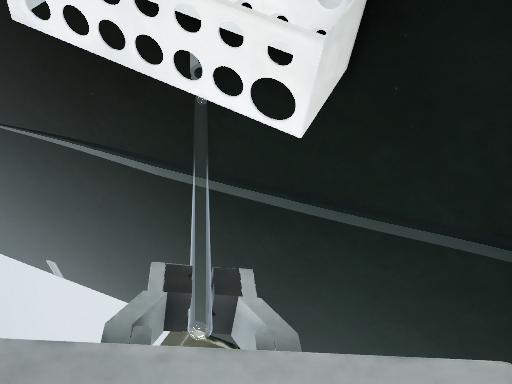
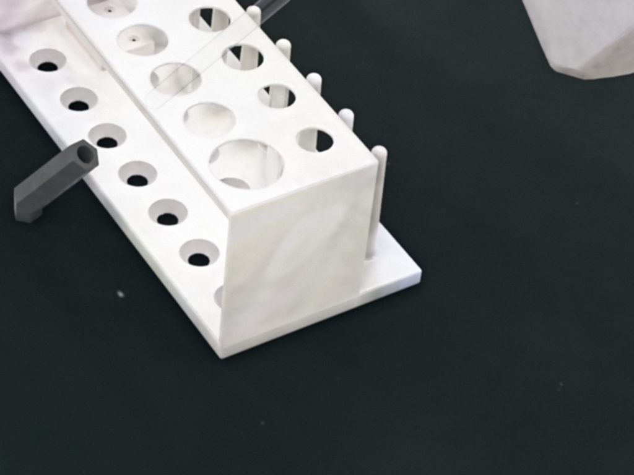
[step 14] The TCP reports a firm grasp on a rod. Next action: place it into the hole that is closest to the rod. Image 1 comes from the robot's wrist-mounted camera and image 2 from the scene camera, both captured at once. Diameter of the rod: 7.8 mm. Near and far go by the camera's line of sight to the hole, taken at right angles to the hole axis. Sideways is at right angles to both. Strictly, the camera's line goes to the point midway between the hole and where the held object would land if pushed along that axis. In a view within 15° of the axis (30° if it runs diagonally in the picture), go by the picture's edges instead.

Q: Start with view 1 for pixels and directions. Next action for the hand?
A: It's lined up and straight, so push it straight in.
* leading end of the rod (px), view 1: [200, 98]
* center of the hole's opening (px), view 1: [200, 73]
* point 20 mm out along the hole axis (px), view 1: [200, 82]
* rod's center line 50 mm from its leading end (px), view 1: [200, 131]
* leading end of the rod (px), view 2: [150, 103]
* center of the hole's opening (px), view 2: [85, 154]
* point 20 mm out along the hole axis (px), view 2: [110, 135]
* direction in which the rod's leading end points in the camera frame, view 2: [-0.57, 0.39, 0.72]
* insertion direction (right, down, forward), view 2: [-0.60, 0.38, 0.71]
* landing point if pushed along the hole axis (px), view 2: [85, 153]
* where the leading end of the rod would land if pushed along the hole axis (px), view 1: [199, 72]

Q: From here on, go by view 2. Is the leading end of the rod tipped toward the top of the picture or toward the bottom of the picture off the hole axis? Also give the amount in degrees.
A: down, 2 degrees
